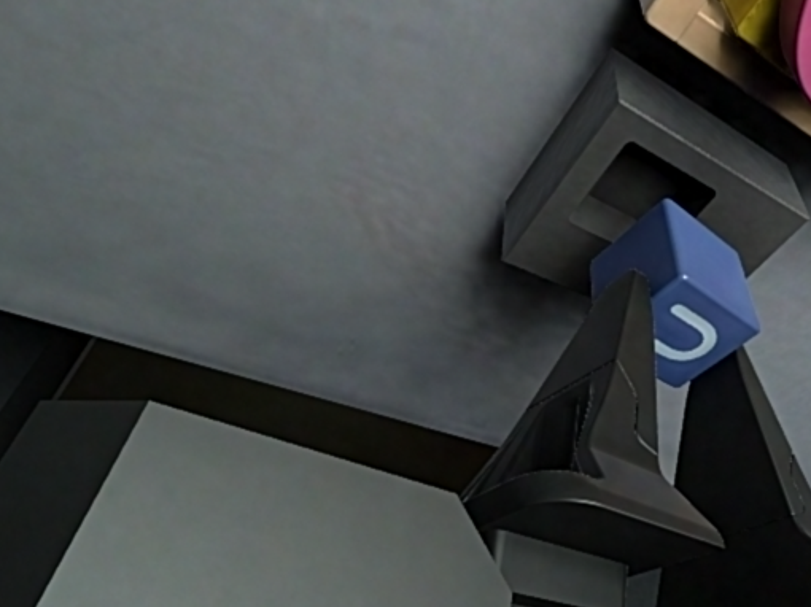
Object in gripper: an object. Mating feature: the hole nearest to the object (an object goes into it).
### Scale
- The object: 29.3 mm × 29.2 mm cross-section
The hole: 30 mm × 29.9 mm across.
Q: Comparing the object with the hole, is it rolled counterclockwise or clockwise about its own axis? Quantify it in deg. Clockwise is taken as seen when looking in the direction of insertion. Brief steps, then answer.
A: Across its leading end, its midline runs from (626, 288) to (704, 224)
Matched to the hole, that would run from (633, 291) to (698, 220)
So it's rolled about 9° clockwise
Answer: 9° clockwise
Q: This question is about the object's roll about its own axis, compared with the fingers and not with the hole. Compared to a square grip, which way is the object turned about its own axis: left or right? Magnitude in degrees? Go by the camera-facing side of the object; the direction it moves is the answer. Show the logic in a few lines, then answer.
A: Across its leading end, its midline runs from (626, 288) to (704, 224)
Square in the fingers, that would run from (627, 288) to (704, 224)
So it's rolled about 1° right
Answer: 1° right
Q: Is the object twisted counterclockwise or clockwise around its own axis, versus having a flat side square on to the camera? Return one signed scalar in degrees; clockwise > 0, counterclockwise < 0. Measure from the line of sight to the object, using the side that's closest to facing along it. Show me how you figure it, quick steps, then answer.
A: Across its leading end, its midline runs from (626, 288) to (704, 224)
Square to the camera, that would run from (611, 268) to (717, 247)
So it's rolled about 35° counterclockwise
Answer: -35
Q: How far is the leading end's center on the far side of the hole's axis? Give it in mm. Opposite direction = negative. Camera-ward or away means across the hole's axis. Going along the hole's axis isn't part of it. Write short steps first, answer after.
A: Leading end at (664, 257), hole at (642, 206)
Gap along the axis ≈ 13.2 mm
Pushed straight in, it lands at (658, 226)
Its miss has a component of 22.9 px farther from the camera
Scale that way ≈ 2.87 px/mm
Offset = 22.9 / 2.87 = 8.0 mm
Answer: 8.0
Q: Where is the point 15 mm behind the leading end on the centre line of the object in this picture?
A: (672, 296)
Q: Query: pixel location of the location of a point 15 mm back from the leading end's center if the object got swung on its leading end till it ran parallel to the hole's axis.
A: (671, 296)
